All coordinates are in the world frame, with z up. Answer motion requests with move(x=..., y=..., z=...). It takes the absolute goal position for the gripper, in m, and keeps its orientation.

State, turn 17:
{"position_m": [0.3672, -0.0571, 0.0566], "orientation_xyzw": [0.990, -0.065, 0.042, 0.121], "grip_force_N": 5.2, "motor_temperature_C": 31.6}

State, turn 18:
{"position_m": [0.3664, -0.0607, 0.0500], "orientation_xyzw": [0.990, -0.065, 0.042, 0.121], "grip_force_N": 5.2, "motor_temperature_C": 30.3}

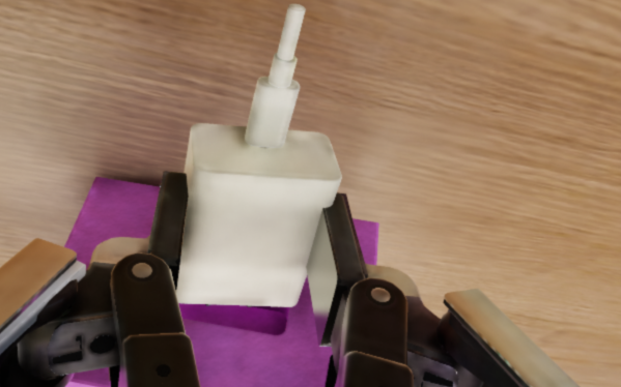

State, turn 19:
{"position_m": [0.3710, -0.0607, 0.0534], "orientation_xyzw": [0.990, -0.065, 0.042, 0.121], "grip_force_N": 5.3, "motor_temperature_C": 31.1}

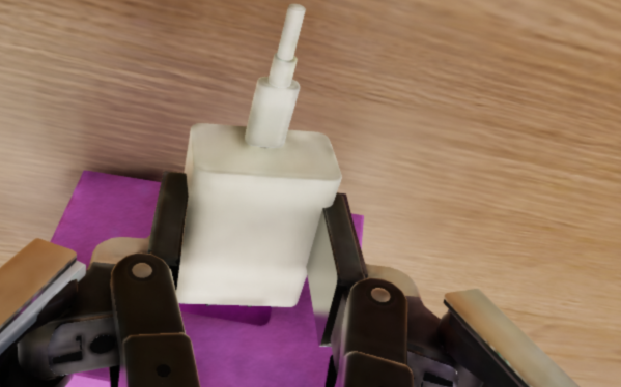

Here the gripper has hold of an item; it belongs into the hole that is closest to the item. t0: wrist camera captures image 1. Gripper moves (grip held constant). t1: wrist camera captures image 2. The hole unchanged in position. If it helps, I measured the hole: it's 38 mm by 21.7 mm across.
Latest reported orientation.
[0.990, -0.065, 0.042, 0.121]
